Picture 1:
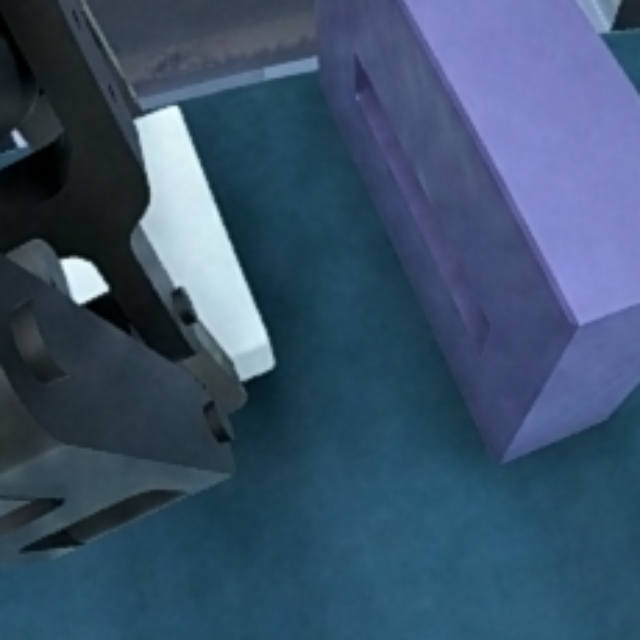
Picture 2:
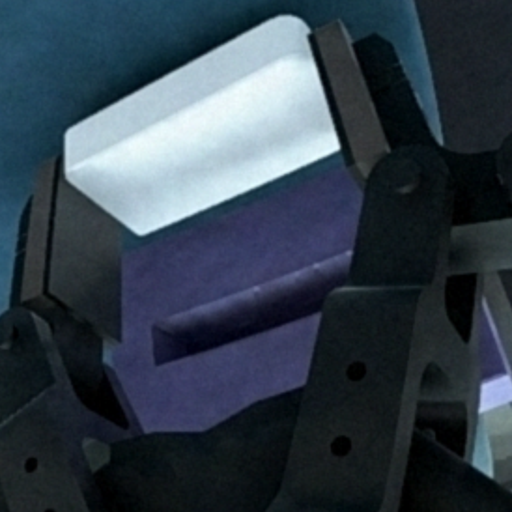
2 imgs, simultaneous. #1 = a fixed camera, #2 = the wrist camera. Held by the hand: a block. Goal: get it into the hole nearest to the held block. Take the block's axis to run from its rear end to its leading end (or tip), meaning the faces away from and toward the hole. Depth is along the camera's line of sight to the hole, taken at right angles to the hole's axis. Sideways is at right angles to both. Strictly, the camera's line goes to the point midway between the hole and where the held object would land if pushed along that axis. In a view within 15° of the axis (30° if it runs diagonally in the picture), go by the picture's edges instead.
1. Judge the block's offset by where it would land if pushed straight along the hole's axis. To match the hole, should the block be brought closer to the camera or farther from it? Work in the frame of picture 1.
Closer
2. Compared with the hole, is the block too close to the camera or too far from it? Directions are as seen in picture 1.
Too far
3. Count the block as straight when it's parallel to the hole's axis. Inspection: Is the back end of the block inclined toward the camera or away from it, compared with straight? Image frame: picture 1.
The back end is inclined 2° toward the camera.
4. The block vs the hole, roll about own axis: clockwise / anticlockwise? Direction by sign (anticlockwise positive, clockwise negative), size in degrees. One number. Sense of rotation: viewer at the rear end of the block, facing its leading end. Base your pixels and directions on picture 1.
1
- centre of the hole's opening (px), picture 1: (414, 195)
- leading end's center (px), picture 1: (222, 228)
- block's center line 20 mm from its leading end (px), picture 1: (123, 267)
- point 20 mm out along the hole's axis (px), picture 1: (301, 234)
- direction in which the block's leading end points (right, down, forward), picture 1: [0.90, -0.37, 0.24]
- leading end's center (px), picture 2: (244, 170)
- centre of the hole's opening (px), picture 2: (250, 311)
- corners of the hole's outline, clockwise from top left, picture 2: (150, 322), (352, 249), (365, 295), (154, 367)
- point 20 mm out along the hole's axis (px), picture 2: (212, 281)
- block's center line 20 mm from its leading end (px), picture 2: (198, 122)
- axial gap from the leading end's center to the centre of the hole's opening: 3.12 cm
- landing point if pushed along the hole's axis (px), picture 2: (298, 231)
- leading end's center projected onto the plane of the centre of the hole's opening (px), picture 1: (377, 174)
